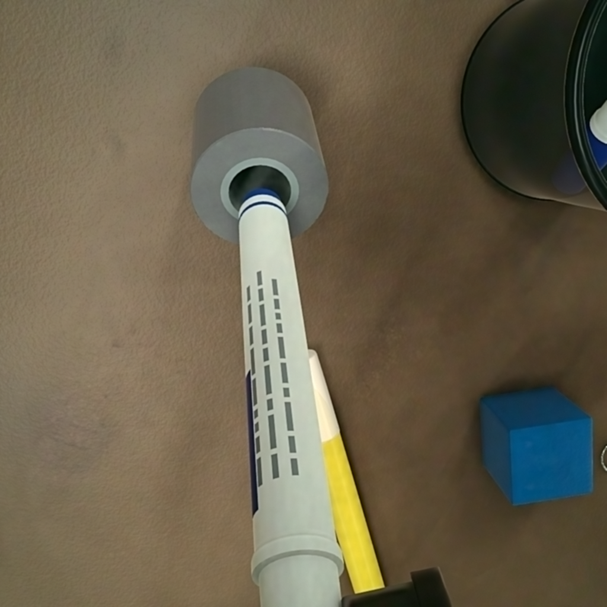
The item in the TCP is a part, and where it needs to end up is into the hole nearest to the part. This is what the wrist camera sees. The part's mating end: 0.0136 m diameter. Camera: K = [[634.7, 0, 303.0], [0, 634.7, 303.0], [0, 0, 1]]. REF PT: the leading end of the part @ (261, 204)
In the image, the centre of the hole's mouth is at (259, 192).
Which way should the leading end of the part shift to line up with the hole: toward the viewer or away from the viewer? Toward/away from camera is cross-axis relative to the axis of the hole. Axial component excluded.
toward
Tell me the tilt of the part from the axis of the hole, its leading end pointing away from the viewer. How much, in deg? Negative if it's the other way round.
1
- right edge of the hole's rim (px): (291, 189)
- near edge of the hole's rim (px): (257, 165)
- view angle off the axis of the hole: 33°
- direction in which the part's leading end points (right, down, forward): [-0.10, -0.67, 0.74]
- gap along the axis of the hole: 2.6 mm
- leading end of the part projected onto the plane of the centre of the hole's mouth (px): (260, 199)
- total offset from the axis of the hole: 2.5 mm
